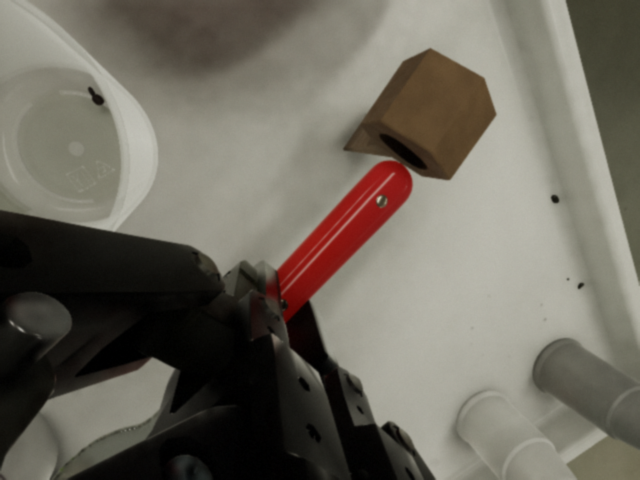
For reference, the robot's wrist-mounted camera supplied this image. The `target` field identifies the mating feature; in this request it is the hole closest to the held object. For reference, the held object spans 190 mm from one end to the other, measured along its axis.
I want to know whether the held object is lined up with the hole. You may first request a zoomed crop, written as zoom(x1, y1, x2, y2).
zoom(260, 80, 480, 300)
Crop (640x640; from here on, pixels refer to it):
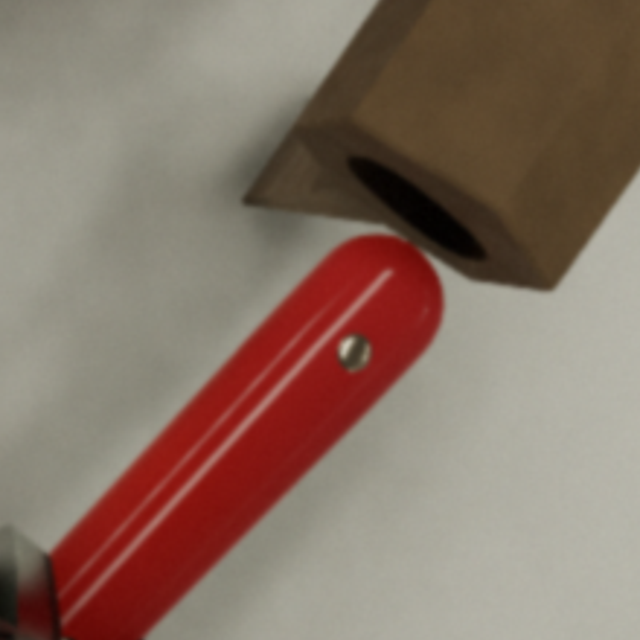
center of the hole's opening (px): (417, 209)
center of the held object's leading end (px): (421, 257)
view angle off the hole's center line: 75.6 degrees
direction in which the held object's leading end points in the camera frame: [0.69, -0.71, 0.12]
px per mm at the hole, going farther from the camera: 2.2
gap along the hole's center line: 3 mm
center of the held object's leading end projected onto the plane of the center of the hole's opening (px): (436, 235)
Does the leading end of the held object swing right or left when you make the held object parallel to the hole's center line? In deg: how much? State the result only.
8.7 degrees left
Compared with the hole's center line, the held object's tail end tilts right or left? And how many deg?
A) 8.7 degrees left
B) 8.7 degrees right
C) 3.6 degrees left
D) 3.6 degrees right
A
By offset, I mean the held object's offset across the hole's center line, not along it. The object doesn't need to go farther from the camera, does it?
No, it doesn't.
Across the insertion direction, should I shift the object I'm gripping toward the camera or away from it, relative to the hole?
I should shift it toward the camera.
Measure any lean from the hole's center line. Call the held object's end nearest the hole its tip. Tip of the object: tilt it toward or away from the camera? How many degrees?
Toward, 11.1°
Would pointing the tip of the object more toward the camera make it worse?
No
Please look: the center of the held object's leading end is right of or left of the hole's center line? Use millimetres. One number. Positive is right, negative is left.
4
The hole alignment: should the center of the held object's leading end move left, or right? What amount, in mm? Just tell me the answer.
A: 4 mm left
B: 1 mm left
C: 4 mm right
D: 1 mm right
A
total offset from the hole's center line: 6 mm
